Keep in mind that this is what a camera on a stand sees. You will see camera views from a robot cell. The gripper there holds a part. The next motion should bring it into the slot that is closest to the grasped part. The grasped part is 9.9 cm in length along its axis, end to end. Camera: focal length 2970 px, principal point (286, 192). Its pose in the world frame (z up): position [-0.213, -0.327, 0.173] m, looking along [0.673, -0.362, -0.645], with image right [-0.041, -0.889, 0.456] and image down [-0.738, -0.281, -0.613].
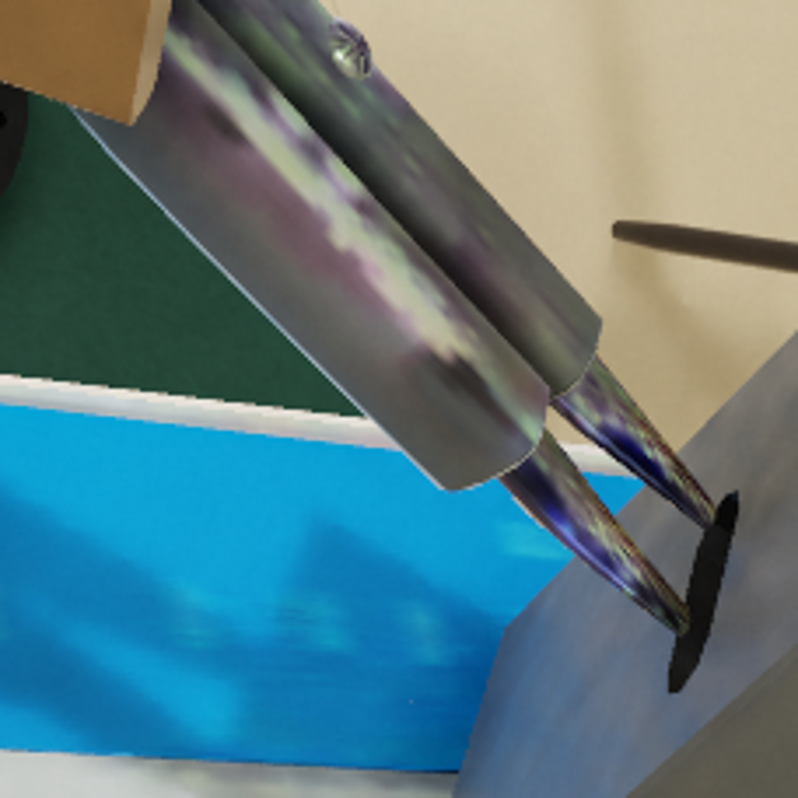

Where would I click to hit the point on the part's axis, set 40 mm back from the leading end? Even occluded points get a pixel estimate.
(298, 146)

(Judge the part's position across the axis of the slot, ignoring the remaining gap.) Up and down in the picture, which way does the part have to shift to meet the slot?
Down

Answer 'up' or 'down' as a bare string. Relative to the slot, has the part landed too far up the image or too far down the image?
up

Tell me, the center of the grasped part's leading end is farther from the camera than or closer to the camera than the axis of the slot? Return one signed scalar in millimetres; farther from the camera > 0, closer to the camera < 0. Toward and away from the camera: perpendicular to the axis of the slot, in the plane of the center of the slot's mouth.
0

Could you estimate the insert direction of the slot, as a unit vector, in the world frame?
[-0.35, -0.94, 0.00]

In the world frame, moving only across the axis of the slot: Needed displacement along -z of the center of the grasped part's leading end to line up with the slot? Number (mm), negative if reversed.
0

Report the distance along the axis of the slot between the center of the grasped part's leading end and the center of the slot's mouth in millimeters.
1 mm

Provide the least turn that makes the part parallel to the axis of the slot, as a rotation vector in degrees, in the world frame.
[-18, 7, 0]

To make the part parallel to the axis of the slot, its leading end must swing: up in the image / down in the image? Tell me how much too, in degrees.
up, 14°

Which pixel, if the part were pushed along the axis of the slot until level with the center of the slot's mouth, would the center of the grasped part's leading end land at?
(708, 577)

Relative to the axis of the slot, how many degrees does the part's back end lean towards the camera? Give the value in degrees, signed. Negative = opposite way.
13

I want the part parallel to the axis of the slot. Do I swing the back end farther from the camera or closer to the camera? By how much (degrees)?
farther, 13°

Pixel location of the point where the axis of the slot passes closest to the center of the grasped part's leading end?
(693, 584)

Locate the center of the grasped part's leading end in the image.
(698, 571)

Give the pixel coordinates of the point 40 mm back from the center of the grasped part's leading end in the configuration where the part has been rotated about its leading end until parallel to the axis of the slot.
(177, 254)
